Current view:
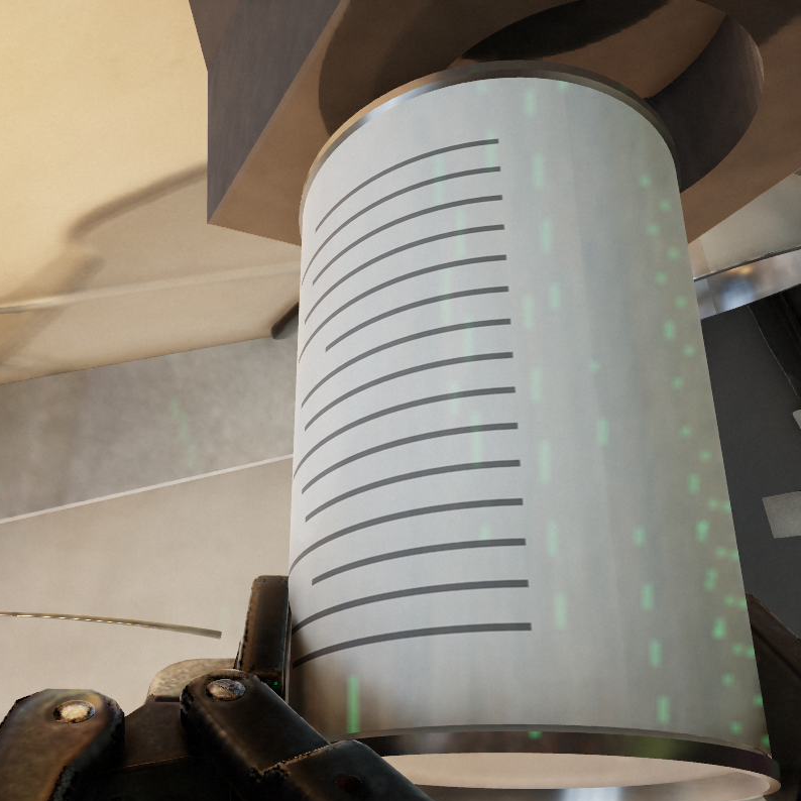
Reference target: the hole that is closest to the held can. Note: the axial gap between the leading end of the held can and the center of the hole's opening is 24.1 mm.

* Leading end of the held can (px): [481, 214]
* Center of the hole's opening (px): [572, 138]
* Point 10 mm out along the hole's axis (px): [578, 176]
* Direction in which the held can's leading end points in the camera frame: [0.04, -0.92, 0.39]
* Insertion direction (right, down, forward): [-0.02, -0.95, 0.30]
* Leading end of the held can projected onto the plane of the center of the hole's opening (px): [471, 116]
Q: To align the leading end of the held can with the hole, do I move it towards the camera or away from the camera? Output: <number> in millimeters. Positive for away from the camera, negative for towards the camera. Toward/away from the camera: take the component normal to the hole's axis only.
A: 14.3
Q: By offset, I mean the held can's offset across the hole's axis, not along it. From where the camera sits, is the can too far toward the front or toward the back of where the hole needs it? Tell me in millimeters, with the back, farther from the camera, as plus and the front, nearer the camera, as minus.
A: -14.3 mm
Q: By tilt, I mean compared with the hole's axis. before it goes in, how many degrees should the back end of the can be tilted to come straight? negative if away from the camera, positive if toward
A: -6°
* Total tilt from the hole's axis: 6°
